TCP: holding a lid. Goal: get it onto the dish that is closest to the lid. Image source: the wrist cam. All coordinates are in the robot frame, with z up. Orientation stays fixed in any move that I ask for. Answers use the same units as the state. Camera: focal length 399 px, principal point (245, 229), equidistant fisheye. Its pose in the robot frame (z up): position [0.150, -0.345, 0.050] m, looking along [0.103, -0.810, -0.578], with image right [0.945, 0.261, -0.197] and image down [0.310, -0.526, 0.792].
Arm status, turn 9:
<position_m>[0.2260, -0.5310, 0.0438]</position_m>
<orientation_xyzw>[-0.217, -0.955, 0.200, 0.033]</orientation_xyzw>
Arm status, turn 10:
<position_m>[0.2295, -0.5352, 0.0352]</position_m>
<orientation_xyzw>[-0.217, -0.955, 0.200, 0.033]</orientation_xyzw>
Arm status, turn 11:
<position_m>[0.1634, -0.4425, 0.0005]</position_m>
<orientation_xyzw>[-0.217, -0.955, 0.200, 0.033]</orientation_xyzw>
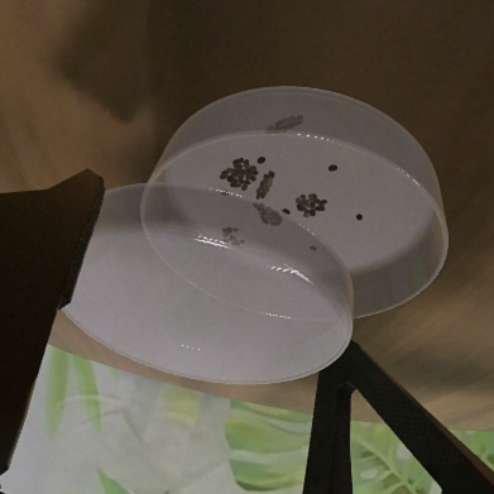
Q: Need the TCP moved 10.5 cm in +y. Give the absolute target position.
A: [0.1634, -0.3375, 0.0005]

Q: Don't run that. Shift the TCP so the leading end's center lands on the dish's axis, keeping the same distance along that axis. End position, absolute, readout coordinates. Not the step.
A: [0.1834, -0.4219, 0.0005]

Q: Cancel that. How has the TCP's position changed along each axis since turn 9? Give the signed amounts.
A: [-0.0626, 0.0885, -0.0433]

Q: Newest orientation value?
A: [-0.217, -0.955, 0.200, 0.033]
